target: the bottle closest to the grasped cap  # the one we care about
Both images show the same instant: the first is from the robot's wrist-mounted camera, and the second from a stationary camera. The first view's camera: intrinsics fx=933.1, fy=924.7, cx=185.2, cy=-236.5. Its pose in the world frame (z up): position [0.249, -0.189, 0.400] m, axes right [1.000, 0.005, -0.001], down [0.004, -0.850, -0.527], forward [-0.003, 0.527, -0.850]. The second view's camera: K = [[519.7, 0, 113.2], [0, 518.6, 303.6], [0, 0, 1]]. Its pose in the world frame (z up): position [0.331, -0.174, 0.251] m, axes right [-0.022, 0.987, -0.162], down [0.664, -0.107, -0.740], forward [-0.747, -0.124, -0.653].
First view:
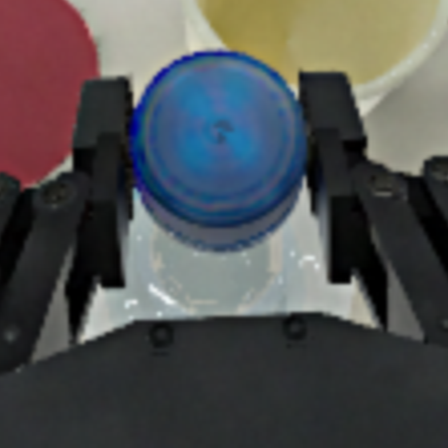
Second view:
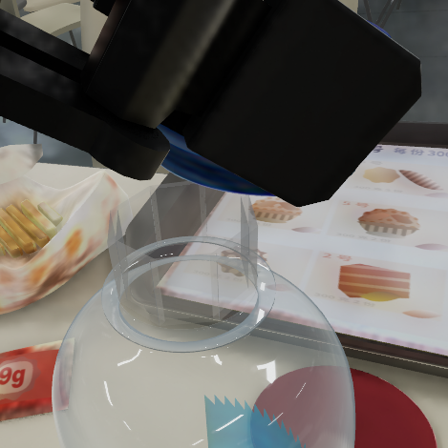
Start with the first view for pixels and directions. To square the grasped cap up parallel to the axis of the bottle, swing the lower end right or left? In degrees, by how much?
1° left

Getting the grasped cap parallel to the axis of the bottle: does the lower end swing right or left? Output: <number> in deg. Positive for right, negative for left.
-1

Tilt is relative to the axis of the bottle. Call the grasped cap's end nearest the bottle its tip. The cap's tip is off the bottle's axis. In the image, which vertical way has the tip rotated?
Down

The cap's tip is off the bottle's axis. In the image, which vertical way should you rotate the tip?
Up

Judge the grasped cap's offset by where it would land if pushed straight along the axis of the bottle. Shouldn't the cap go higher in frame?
No

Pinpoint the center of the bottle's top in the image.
(217, 236)

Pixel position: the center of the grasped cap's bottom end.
(218, 163)

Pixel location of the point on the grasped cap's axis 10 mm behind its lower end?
(218, 143)

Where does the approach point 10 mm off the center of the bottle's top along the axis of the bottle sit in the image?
(219, 231)

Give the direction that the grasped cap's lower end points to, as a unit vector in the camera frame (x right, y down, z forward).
[0.02, 0.67, 0.75]

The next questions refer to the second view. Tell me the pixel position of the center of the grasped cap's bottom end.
(248, 147)

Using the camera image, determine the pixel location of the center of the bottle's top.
(179, 217)

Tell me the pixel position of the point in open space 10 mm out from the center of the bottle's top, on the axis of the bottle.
(174, 163)

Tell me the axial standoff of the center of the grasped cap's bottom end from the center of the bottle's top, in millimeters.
11

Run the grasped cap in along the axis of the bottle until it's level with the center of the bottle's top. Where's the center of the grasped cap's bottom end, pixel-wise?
(248, 209)

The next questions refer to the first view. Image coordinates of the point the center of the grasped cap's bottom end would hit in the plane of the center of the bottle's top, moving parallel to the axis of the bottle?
(216, 171)
